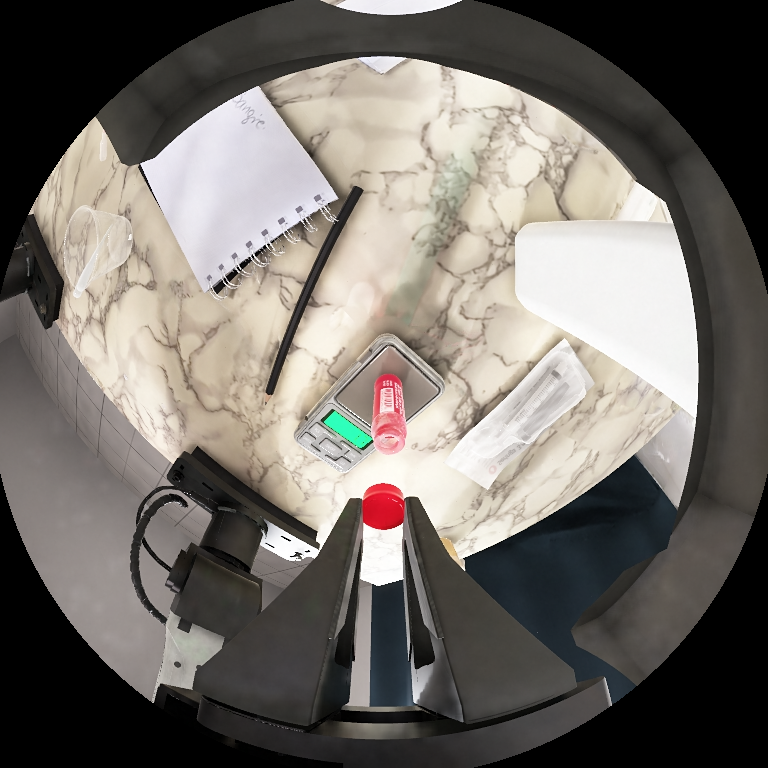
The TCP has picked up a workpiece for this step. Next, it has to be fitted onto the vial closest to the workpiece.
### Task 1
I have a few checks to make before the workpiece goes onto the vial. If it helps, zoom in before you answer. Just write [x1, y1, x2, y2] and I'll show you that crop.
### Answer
[330, 410, 470, 550]
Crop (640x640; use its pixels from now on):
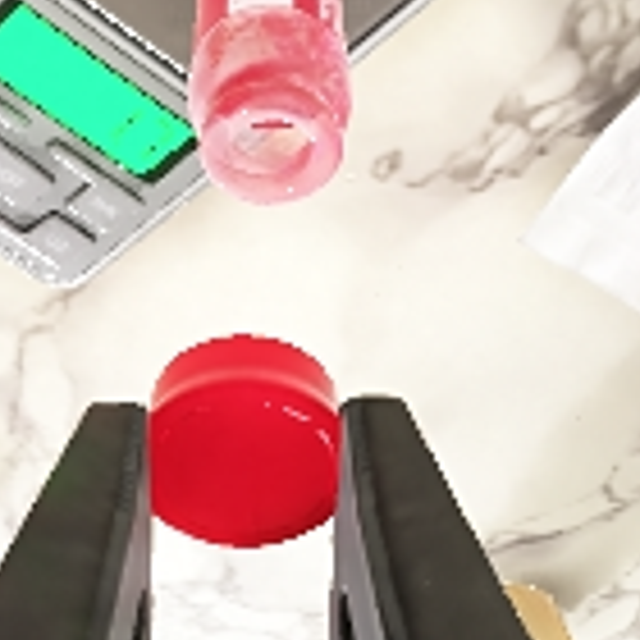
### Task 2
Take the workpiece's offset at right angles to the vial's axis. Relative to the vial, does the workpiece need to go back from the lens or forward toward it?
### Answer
Back from the lens, 1.6 mm.
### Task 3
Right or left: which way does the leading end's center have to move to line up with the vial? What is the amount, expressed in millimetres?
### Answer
Right, 2.7 mm
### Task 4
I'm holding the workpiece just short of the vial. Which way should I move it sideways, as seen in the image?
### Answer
Right.
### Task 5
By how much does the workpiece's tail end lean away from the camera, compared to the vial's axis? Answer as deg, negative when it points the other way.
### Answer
-14
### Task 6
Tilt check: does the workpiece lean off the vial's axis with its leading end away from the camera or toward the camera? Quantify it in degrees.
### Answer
Away, 14°
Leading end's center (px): (244, 406)
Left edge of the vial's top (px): (198, 156)
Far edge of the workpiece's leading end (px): (245, 474)
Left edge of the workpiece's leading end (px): (150, 405)
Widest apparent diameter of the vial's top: 144 px
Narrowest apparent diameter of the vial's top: 108 px
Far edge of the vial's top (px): (271, 209)
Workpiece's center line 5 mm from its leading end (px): (244, 442)
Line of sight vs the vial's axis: 41°
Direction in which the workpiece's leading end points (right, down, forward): [0.00, -0.24, 0.97]
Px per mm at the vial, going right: 9.3
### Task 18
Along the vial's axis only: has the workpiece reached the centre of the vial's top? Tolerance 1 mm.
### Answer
No
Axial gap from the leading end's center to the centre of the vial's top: 35.4 mm
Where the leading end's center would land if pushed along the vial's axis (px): (246, 145)
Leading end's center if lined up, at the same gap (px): (275, 416)
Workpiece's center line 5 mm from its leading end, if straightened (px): (243, 452)
